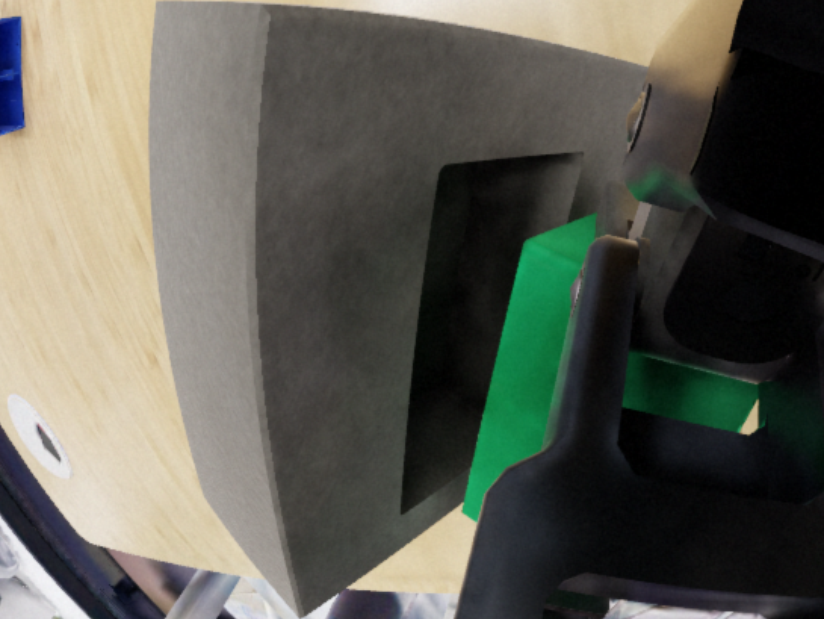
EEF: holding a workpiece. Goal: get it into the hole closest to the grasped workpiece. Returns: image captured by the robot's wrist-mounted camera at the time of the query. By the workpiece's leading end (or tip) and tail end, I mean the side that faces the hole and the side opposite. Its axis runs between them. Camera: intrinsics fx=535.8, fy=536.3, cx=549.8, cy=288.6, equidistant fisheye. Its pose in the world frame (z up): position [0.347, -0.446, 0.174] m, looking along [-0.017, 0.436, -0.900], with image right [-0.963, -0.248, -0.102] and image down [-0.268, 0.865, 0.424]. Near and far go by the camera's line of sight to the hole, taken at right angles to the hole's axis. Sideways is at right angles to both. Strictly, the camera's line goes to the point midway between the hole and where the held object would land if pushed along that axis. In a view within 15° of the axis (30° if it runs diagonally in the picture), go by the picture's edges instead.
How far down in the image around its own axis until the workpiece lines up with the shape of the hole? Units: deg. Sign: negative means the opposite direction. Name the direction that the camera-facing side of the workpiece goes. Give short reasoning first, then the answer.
Across its leading end, its midline runs from (501, 476) to (572, 220)
Matched to the hole, that would run from (501, 475) to (571, 221)
So it's rolled about 0°
Final answer: 0
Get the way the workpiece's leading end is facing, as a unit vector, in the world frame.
[0.91, 0.01, -0.41]
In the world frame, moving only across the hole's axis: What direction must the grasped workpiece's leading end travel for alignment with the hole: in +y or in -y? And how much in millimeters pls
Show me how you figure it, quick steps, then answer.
Move down in the image ≈ 0.3 mm, along [0.28, 0.79, 0.54]
Move away from the camera ≈ -13.7 mm, along [-0.39, 0.61, -0.69]
y: 0.3 × 0.79 + -13.7 × 0.61 = -8.1 mm
Final answer: -y, 8.1 mm
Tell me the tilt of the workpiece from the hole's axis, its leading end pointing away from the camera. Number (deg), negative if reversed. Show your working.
If it were straight, the workpiece would be seen about 67° from end-on
It's seen about 71° from end-on
Its tail end leans 71 - 67 = 4° away from the camera, so its leading end points toward the camera
Final answer: -4
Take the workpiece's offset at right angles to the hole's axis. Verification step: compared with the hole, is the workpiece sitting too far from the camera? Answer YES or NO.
YES
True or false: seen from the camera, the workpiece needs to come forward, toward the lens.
True
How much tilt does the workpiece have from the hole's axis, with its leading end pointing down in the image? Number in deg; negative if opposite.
2
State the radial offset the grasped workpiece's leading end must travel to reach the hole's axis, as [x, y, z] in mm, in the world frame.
[5.5, -8.1, 9.6]
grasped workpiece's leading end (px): (530, 369)
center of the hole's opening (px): (485, 343)
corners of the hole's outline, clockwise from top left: (440, 165), (585, 151), (512, 436), (399, 517)
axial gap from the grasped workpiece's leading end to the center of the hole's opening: 4.1 mm
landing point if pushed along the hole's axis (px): (514, 359)
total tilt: 5°
